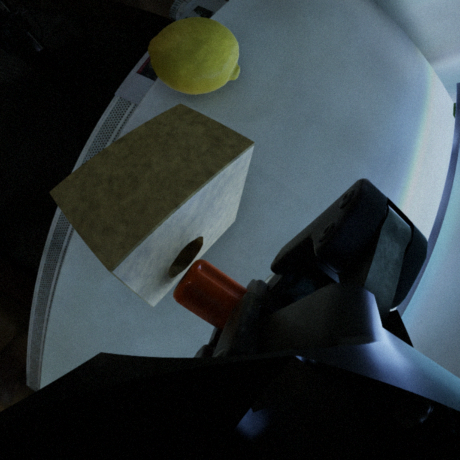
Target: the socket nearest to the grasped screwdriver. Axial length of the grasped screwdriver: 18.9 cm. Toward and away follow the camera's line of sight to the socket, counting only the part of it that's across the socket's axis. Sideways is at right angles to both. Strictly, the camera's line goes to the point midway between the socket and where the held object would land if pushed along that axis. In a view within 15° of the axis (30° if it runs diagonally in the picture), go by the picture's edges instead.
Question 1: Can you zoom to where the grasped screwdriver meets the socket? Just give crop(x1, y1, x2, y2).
crop(110, 210, 240, 340)
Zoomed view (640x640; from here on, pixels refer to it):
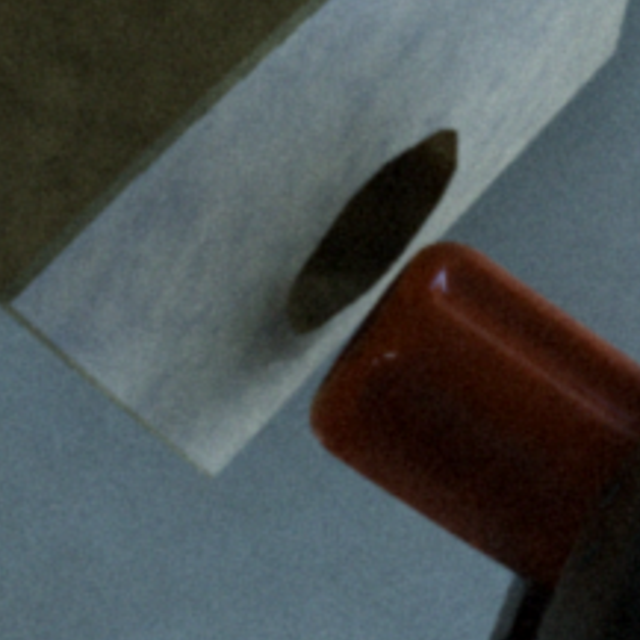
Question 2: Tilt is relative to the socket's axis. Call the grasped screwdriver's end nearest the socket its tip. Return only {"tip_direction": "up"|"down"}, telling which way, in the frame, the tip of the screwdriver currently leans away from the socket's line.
{"tip_direction": "down"}
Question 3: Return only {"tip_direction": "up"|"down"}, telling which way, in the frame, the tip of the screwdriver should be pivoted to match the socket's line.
{"tip_direction": "up"}
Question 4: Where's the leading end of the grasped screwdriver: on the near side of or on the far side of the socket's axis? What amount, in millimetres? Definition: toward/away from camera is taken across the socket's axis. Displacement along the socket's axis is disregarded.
near side, 0.1 mm
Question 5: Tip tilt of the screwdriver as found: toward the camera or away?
As found, the tip is tilted 17° toward the camera.
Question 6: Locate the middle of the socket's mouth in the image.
[375, 234]
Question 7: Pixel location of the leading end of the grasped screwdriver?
[364, 326]
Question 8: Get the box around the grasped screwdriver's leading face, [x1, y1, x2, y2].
[299, 235, 429, 418]
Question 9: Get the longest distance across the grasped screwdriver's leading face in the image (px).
225 px
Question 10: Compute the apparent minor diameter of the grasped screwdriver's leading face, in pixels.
12 px
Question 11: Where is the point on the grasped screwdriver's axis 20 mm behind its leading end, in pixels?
[505, 424]
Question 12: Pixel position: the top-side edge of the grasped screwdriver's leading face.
[429, 234]
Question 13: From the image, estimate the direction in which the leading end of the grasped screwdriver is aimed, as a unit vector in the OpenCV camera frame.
[-0.80, -0.59, -0.10]
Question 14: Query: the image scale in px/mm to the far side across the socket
2.5
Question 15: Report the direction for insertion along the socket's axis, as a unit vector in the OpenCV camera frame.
[-0.78, -0.59, 0.22]
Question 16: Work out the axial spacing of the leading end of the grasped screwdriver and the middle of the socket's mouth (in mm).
6.1 mm
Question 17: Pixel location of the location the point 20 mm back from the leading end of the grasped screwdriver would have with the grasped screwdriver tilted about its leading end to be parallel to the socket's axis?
[498, 438]
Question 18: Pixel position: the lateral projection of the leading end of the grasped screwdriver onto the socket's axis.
[414, 266]
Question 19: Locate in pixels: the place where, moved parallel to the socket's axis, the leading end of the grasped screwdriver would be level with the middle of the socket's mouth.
[325, 292]
